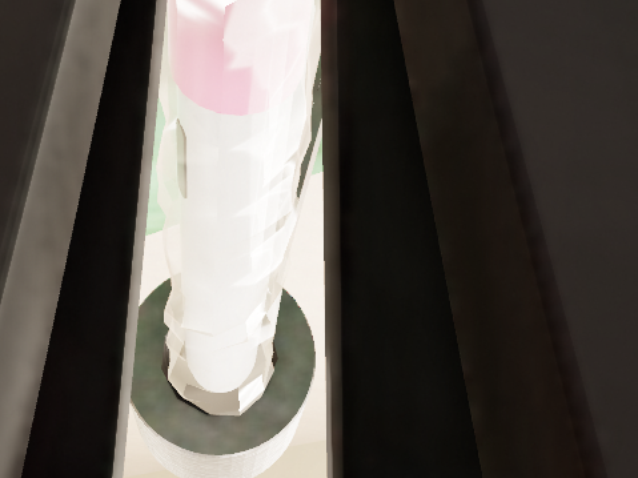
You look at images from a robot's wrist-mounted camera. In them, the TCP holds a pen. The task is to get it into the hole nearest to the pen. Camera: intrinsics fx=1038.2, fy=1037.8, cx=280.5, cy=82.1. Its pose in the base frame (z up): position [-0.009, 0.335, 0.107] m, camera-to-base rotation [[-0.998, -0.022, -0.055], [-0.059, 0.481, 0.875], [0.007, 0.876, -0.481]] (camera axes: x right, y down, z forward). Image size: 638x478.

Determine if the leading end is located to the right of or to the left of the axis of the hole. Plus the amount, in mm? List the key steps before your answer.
Leading end at (220, 367), hole at (219, 355)
Gap along the axis ≈ 3.5 mm
Pushed straight in, it lands at (220, 372)
Its miss has a component of 1.8 px to the right
Scale that way ≈ 6.16 px/mm
Offset = 1.8 / 6.16 = 0.3 mm
=> right, 0.3 mm
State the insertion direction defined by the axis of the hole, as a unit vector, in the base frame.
[0.00, 1.00, 0.00]
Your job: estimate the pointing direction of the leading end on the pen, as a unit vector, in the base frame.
[0.01, 0.99, 0.13]
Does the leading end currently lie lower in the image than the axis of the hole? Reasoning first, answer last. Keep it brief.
Leading end at (220, 367), hole at (219, 355)
Gap along the axis ≈ 3.5 mm
Pushed straight in, it lands at (220, 372)
Its miss has a component of 17.4 px toward the bottom of the picture
Scale that way ≈ 6.19 px/mm
Offset = 17.4 / 6.19 = 2.8 mm
=> yes
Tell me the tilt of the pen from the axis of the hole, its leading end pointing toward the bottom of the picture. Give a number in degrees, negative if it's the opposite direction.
8
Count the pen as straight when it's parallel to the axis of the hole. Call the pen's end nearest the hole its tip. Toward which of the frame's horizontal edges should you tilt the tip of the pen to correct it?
Toward the top edge
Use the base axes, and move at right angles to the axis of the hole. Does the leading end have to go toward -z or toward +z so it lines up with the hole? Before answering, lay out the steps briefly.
Move to the right ≈ -0.3 mm, along [-1.00, 0.00, 0.01]
Move toward the bottom of the picture ≈ -2.8 mm, along [0.01, 0.00, 1.00]
z: -0.3 × 0.01 + -2.8 × 1.0 = -2.8 mm
=> -z
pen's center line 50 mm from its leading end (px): (229, 212)
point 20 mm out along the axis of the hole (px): (220, 321)
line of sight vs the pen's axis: 21°
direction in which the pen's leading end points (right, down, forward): [-0.07, 0.59, 0.80]
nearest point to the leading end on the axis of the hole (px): (219, 349)
